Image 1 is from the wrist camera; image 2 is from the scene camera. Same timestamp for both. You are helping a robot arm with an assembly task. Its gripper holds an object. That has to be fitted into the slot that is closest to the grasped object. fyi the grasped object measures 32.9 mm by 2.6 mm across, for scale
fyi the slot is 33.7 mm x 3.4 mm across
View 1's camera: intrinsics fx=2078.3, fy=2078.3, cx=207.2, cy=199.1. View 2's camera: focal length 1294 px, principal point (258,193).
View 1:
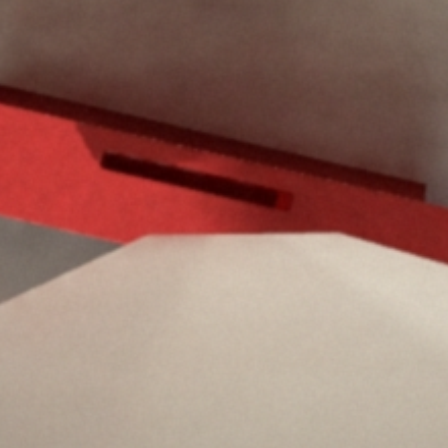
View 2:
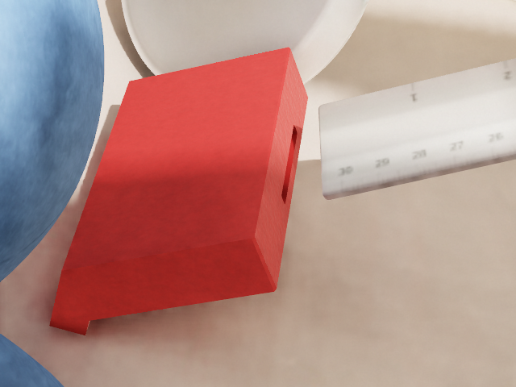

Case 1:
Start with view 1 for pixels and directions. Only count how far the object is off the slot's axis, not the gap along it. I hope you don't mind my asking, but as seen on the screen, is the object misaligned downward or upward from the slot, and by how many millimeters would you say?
Downward, 10.1 mm
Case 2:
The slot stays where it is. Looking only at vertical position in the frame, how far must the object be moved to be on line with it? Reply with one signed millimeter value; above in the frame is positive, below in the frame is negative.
+10.1 mm
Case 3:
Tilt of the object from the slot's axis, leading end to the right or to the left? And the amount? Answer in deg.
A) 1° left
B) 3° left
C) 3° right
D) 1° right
C
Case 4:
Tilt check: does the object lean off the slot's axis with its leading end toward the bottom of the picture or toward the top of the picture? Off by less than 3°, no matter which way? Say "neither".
neither
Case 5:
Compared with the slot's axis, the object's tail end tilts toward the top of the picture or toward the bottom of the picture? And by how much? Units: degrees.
0°
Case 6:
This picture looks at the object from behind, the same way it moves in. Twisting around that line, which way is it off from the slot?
Counterclockwise.
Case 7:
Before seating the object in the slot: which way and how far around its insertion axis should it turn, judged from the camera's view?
clockwise 14°
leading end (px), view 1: (243,241)
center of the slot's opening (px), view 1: (197,180)
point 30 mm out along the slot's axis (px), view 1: (205,180)
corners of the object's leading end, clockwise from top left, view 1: (143,235), (342,232), (343,248), (144,250)
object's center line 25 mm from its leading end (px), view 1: (244,245)
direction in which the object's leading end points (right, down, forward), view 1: [0.01, 0.00, 1.00]
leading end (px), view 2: (320,152)
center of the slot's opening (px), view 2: (289,163)
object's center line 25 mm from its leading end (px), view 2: (410,131)
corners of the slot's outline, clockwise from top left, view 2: (294,123), (297,132), (285,205), (281,196)
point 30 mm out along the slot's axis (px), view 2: (392,144)
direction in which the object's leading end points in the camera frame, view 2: [-0.95, 0.21, 0.25]
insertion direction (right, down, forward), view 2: [-0.94, 0.17, 0.29]
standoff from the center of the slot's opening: 12.5 mm
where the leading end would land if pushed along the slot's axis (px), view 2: (277,160)
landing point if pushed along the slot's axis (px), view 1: (238,239)
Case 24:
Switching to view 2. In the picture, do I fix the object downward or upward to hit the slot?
Fix it downward in the picture.
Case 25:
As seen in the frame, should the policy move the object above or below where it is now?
Below
